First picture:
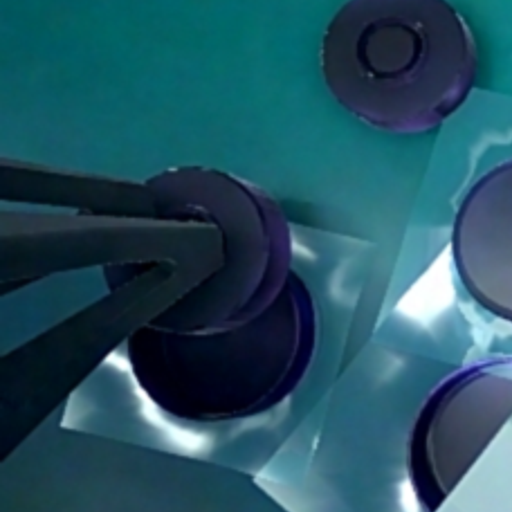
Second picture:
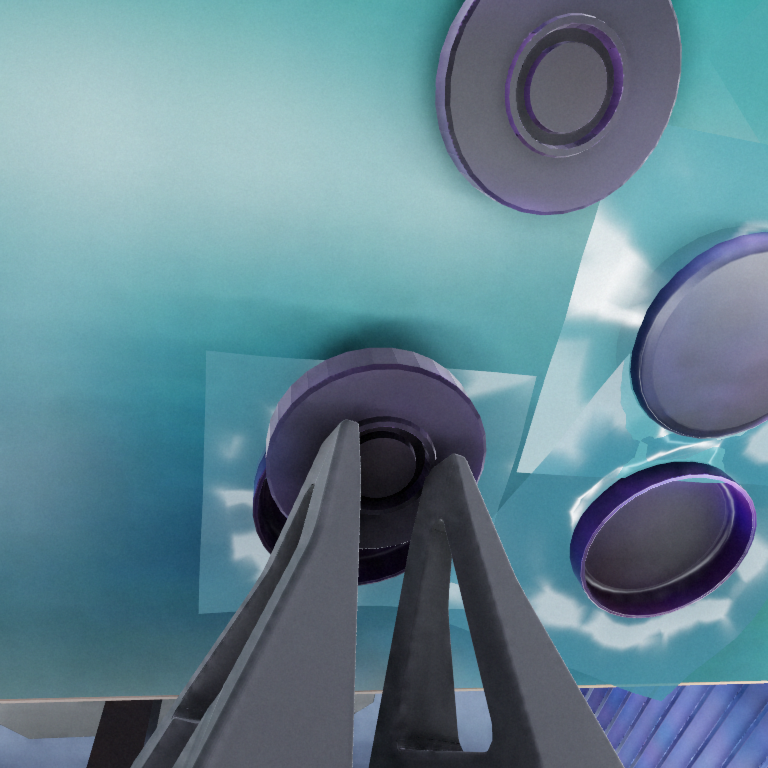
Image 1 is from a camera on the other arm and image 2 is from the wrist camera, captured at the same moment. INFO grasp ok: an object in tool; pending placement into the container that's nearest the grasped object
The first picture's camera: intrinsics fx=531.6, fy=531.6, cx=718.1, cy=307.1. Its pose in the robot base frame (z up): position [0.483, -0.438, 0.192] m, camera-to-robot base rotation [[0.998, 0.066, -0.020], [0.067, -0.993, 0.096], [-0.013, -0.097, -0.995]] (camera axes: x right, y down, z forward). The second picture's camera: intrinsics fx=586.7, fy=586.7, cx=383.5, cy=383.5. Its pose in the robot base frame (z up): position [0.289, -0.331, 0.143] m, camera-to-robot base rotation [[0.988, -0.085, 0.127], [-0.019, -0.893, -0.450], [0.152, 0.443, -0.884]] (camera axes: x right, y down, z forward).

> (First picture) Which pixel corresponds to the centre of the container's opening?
(213, 333)
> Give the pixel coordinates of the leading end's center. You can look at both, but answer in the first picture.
(217, 254)
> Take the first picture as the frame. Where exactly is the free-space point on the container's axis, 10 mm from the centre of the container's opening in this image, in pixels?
(184, 331)
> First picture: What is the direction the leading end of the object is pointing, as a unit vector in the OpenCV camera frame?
[0.01, 0.08, 1.00]
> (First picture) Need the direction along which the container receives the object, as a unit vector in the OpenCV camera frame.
[0.01, 0.10, 1.00]
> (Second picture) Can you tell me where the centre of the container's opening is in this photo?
(359, 508)
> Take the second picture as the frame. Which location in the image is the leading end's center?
(372, 439)
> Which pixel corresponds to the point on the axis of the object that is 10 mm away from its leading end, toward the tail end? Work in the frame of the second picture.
(378, 461)
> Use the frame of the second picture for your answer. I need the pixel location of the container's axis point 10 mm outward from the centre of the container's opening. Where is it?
(364, 530)
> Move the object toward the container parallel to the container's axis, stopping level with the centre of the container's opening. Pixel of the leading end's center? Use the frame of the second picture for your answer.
(369, 427)
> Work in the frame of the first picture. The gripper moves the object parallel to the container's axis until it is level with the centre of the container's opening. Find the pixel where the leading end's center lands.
(235, 258)
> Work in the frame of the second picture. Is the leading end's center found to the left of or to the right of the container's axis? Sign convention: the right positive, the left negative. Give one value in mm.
7.4
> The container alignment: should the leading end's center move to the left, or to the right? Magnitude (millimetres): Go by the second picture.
7.4 mm left
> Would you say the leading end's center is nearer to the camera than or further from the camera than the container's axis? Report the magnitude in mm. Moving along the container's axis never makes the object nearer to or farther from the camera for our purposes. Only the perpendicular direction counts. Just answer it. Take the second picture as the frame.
26.5 mm nearer
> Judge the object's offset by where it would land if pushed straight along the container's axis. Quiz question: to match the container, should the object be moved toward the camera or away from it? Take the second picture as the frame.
Away from it
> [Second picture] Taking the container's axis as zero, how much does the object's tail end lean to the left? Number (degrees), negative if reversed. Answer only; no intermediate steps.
0
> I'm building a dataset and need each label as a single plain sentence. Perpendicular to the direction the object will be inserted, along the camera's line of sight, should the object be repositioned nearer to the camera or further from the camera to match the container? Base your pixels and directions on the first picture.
It should be repositioned further from the camera.
